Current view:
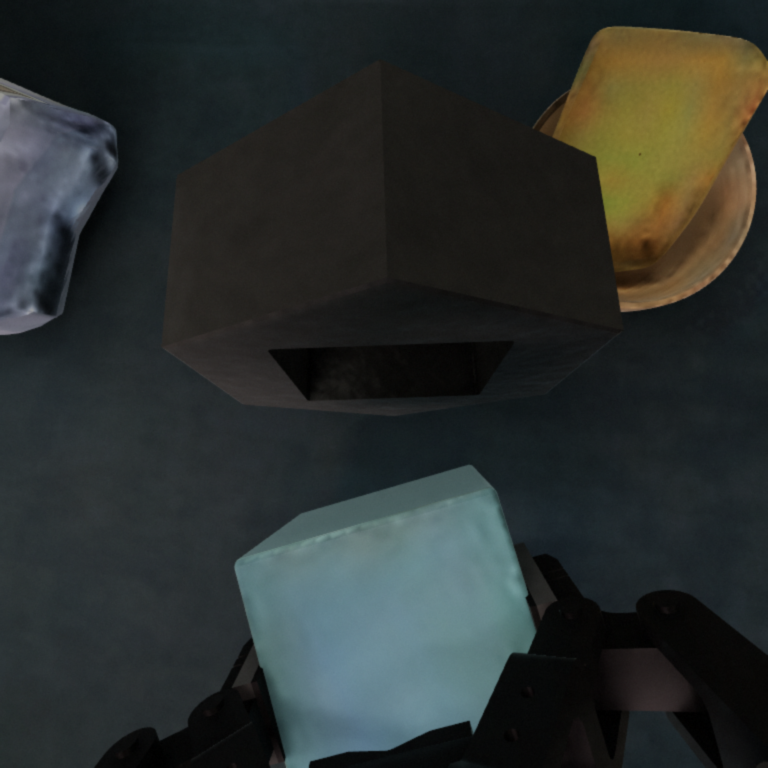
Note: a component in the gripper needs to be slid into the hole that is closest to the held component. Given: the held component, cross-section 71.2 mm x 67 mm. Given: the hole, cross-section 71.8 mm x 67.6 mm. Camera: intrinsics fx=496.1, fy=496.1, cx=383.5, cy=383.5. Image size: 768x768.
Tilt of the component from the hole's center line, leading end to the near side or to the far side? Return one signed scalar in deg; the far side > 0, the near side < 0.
-9
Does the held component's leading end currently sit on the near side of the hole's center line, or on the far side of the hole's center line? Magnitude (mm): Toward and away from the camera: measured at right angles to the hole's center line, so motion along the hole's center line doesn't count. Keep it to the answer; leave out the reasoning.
4.7 mm to the near side
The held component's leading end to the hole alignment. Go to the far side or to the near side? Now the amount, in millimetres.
4.7 mm to the far side
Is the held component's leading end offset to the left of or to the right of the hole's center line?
left
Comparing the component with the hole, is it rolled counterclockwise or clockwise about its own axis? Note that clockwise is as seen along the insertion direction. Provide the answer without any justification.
counterclockwise
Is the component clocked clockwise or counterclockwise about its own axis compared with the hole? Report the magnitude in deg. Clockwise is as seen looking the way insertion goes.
5° counterclockwise
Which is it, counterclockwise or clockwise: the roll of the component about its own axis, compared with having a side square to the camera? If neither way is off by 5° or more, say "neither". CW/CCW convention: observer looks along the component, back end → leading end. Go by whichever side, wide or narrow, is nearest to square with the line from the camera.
counterclockwise
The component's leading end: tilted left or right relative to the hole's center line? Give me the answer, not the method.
left
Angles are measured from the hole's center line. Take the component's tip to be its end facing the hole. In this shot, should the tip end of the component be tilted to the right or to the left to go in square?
It should be tilted to the right.
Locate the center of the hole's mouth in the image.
x=392, y=376
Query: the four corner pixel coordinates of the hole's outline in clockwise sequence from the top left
x=266, y=349, x=515, y=340, x=478, y=395, x=307, y=400
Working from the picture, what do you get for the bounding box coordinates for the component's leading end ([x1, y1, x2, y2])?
[230, 463, 495, 562]
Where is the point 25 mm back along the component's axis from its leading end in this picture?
x=397, y=579
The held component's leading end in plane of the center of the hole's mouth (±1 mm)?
no
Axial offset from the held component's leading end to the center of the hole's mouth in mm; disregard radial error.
43.5 mm
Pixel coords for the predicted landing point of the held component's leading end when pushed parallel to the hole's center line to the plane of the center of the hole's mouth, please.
x=371, y=373
